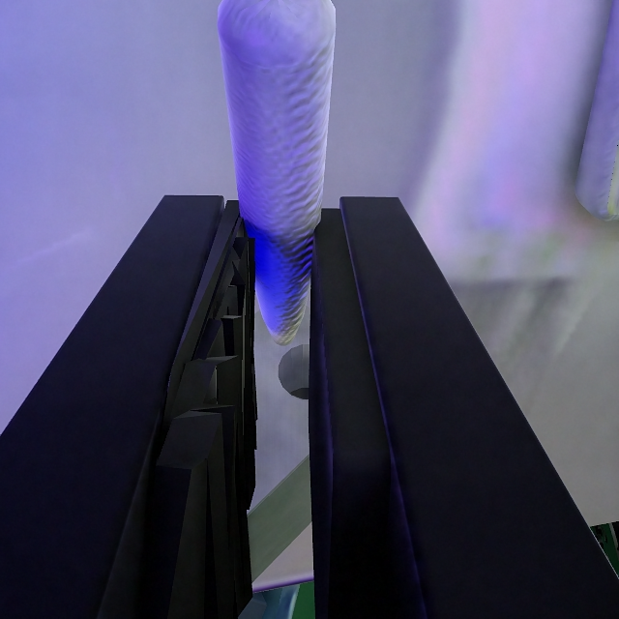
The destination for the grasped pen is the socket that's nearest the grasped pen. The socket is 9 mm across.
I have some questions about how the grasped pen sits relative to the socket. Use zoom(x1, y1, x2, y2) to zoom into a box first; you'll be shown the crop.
zoom(140, 190, 460, 510)
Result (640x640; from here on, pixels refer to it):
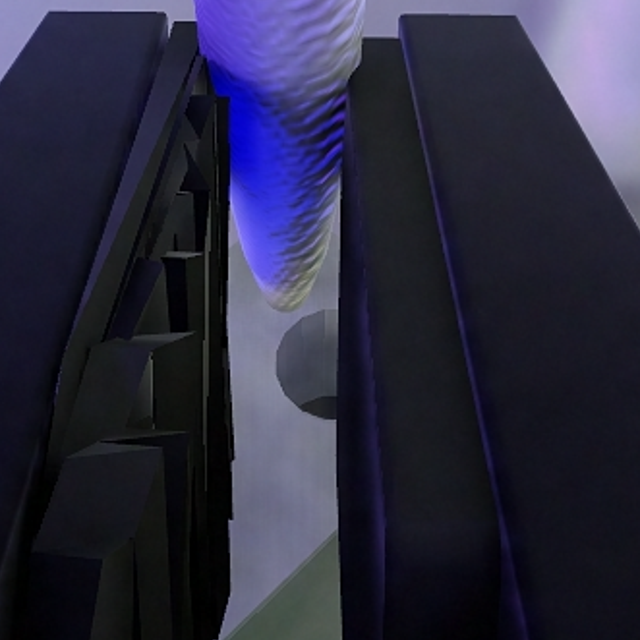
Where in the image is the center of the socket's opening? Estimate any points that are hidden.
[336, 363]
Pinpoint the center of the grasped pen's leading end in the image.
[286, 294]
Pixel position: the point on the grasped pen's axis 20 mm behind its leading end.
[284, 175]
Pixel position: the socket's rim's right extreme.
[398, 363]
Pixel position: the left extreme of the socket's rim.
[274, 363]
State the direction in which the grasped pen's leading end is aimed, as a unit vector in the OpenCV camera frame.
[-0.03, 0.39, 0.92]
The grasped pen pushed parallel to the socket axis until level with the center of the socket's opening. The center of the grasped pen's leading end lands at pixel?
[286, 318]
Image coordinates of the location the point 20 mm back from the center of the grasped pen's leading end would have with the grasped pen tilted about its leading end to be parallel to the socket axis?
[281, 138]
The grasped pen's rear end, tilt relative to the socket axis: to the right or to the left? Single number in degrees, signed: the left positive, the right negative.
-1
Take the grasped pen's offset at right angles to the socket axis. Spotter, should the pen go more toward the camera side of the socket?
Yes
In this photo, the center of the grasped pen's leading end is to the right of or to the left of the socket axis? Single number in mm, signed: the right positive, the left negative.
-3.7
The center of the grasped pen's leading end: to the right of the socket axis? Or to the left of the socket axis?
Left
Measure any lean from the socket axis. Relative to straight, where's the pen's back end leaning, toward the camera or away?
It's leaning toward the camera.
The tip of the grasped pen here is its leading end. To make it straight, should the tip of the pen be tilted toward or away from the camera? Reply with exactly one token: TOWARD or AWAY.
TOWARD
